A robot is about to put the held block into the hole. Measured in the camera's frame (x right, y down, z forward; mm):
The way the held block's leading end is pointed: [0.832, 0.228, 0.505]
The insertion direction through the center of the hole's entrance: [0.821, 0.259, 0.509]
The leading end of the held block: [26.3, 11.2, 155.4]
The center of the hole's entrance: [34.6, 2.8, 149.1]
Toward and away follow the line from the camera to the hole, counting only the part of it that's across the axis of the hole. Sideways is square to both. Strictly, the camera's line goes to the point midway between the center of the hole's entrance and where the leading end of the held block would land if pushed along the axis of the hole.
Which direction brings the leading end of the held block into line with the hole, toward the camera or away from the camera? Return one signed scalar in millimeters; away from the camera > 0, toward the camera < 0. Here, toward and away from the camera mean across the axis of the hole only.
-8.0
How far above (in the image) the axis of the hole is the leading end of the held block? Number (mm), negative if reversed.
-10.7
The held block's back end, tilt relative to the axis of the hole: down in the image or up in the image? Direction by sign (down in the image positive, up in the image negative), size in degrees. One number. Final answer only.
+1.9
